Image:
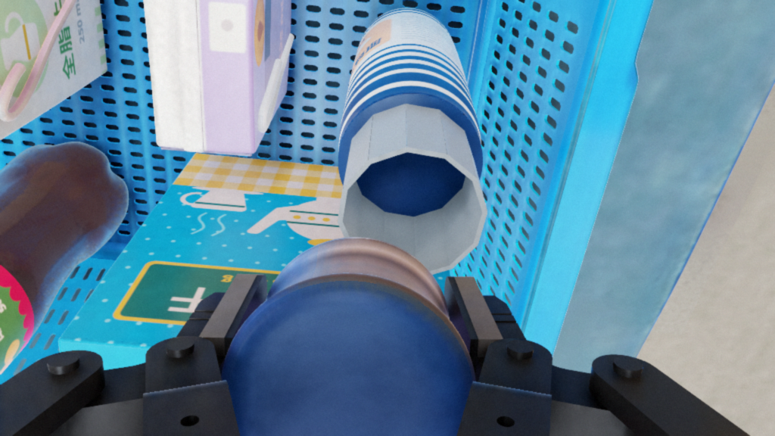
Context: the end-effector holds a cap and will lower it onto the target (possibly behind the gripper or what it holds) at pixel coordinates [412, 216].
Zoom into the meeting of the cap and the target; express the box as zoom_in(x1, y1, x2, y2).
zoom_in(180, 26, 590, 436)
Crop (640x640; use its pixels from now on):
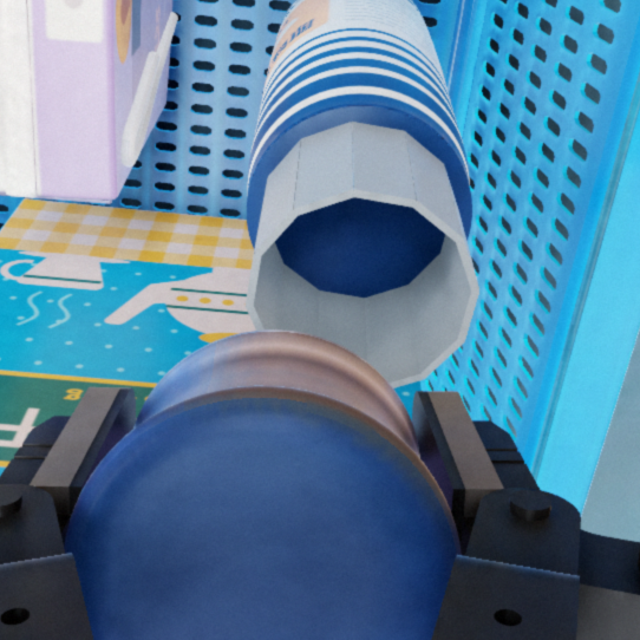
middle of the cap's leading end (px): (274, 471)

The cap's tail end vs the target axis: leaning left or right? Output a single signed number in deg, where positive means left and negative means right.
-0.9

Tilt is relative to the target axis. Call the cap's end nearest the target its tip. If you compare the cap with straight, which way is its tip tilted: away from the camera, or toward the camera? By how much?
Away from the camera, 16.9 degrees
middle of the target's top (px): (362, 297)
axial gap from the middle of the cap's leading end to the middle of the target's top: 25.0 mm
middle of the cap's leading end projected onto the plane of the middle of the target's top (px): (282, 384)

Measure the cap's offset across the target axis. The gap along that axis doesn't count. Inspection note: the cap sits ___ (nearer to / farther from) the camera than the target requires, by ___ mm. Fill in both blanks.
Farther from, 18.7 mm
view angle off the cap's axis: 22.3°
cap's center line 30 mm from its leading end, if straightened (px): (260, 616)
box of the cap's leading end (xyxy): [128, 329, 420, 605]
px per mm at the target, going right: 5.8
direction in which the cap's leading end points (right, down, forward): [-0.01, -0.21, 0.98]
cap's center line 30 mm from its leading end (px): (264, 560)
